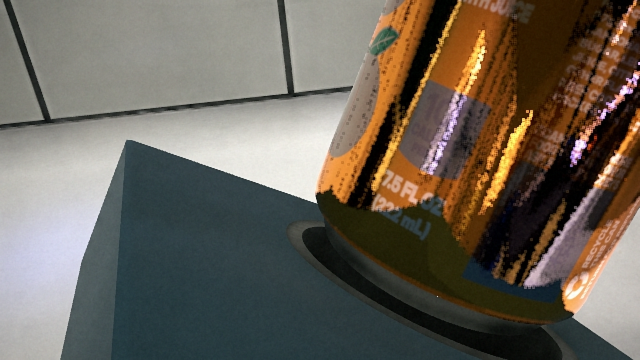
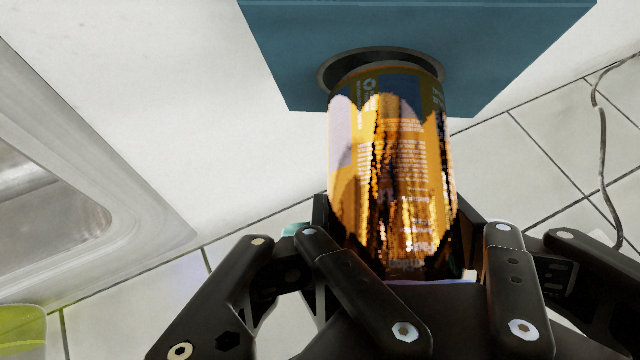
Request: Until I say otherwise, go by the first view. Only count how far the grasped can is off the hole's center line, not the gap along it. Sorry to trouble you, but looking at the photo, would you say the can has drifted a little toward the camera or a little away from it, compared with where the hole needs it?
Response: toward
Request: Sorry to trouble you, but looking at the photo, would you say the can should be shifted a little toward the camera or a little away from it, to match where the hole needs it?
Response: away
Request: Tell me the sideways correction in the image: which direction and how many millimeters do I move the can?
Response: Right, 1 mm
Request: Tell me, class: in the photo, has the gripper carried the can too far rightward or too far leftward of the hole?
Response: It has carried it too far leftward.
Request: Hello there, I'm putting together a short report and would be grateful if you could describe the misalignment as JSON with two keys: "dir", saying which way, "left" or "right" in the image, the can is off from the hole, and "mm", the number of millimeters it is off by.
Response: {"dir": "left", "mm": 1}
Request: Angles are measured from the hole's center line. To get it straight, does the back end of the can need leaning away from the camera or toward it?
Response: Away from the camera
